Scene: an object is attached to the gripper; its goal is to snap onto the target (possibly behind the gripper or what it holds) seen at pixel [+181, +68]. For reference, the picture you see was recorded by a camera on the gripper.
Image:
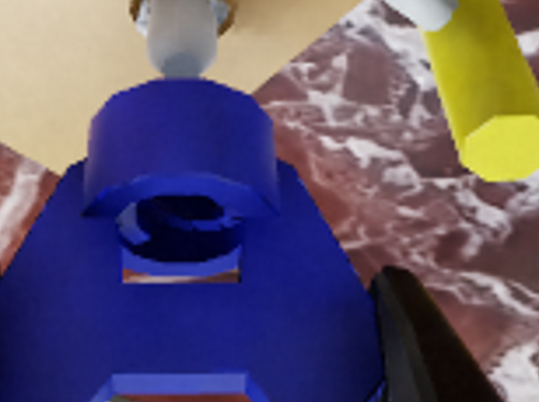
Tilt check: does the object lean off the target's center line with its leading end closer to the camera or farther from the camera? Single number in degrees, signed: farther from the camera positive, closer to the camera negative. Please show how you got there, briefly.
Leading end at [181, 131]
20 mm back along its center line: [180, 303]
If it were straight, that would be at [179, 286]
The difference has a component of 18.7 px farther from the camera
At about 6.26 px/mm, that's 18.7 / 6.26 = 3.0 mm
Its rear end leans asin(3.0 / 20) = 9° that way, so its leading end points closer to the camera
Final answer: -9

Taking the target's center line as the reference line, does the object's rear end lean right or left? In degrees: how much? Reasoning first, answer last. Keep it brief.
Leading end at [181, 131]
20 mm back along its center line: [180, 303]
If it were straight, that would be at [179, 286]
The difference has a component of 1.5 px right
At about 10.09 px/mm, that's 1.5 / 10.09 = 0.1 mm
Its rear end leans asin(0.1 / 20) = 0° that way
Final answer: 0 degrees

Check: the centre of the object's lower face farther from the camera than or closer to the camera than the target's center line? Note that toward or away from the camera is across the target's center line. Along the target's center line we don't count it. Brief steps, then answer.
Leading end at [181, 131], target at [181, 68]
Gap along the axis ≈ 8.6 mm
Pushed straight on, it lands at [182, 78]
Its miss has a component of 10.8 px farther from the camera
Scale that way ≈ 5.96 px/mm
Offset = 10.8 / 5.96 = 1.8 mm
Final answer: farther
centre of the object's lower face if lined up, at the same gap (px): [180, 120]
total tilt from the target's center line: 9 degrees
